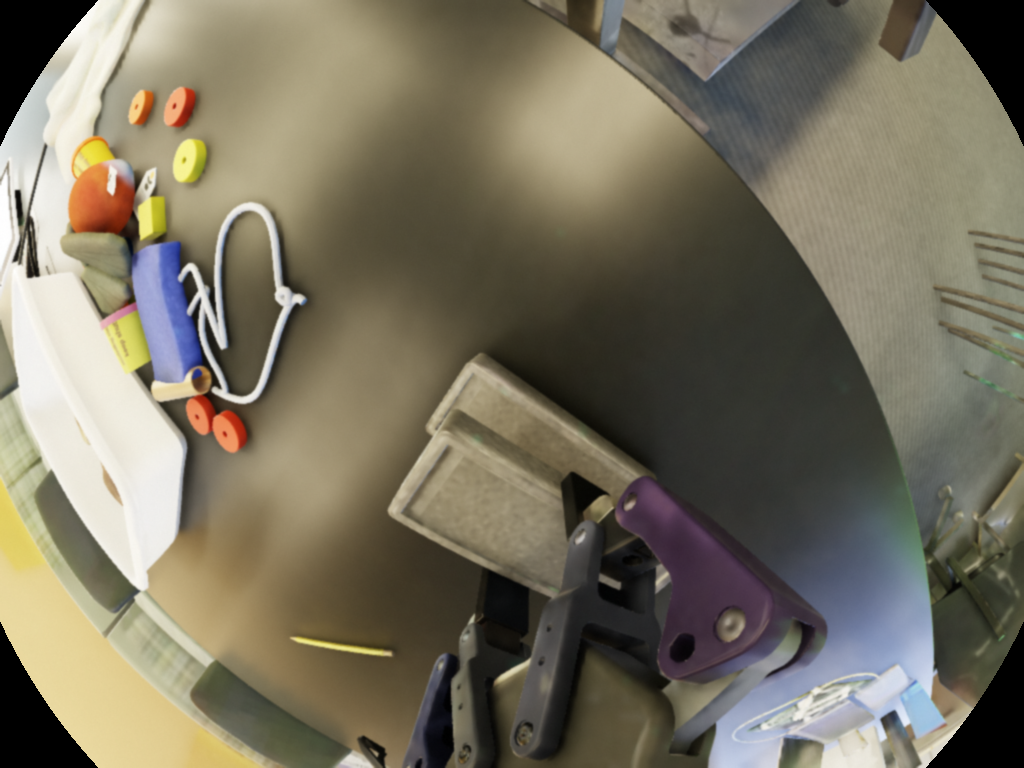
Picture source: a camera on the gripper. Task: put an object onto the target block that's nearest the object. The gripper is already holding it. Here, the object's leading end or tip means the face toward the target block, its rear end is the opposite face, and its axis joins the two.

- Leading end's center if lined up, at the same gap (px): [542, 496]
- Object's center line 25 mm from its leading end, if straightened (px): [538, 549]
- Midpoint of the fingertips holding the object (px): [542, 526]
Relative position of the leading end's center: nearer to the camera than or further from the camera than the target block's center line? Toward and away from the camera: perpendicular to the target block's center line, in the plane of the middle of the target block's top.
Further
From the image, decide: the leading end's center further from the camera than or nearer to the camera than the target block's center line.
Further
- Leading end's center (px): [543, 513]
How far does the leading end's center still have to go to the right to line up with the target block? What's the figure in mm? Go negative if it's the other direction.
-1.7
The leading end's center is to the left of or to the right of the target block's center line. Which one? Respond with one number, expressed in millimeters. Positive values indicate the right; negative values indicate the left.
1.7
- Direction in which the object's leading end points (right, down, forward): [0.02, -0.32, 0.95]
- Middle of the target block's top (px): [547, 467]
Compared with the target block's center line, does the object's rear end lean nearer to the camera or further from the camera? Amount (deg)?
Nearer, 2 degrees
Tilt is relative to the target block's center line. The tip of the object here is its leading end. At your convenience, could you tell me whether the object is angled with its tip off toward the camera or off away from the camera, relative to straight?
Away
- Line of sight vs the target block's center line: 32 degrees
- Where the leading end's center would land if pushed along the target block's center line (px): [548, 483]
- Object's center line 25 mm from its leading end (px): [546, 548]
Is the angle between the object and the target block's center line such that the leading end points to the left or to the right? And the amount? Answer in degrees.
Left, 7 degrees
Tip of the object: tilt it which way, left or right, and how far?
7° to the right
